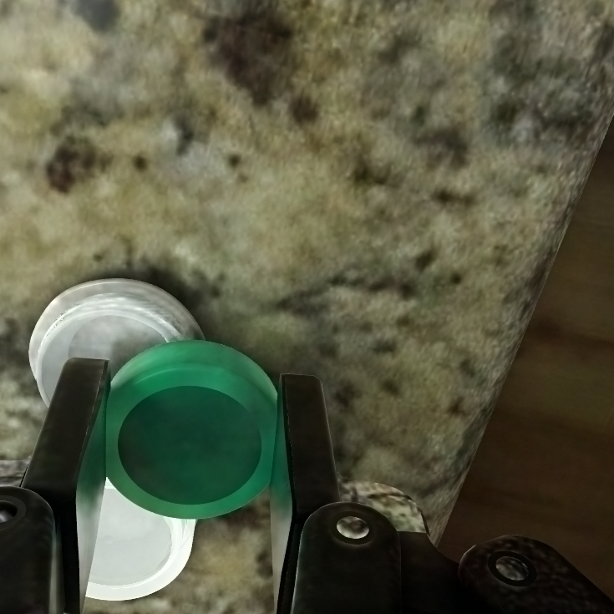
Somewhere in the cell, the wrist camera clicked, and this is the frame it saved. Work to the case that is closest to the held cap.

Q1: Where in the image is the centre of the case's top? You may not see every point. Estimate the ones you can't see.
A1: (114, 379)

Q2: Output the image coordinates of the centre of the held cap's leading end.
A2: (192, 417)

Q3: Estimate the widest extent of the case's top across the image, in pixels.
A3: 159 px

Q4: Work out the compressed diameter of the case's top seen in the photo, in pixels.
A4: 133 px

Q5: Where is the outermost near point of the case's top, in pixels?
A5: (130, 311)

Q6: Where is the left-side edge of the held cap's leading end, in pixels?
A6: (104, 398)

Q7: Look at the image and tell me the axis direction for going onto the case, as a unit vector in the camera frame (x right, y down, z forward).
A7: [-0.02, -0.44, 0.90]

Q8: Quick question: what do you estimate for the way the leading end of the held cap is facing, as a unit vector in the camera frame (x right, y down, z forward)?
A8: [-0.07, -0.44, 0.89]

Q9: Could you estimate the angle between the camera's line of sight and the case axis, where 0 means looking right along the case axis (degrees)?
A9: 32°

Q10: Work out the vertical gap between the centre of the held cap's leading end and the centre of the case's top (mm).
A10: 1.7 mm

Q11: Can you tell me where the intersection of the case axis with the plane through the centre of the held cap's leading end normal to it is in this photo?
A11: (112, 384)

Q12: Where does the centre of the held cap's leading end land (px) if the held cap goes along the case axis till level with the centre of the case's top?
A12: (193, 412)

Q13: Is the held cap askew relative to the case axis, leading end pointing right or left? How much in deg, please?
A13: Left, 3°

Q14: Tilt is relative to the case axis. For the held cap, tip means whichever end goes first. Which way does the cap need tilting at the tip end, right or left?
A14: Right

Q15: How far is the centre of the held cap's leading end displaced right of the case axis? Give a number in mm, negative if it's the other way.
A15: +14.6

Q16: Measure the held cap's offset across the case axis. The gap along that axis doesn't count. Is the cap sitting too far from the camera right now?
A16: Yes

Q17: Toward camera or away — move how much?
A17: 2.5 mm toward the camera.
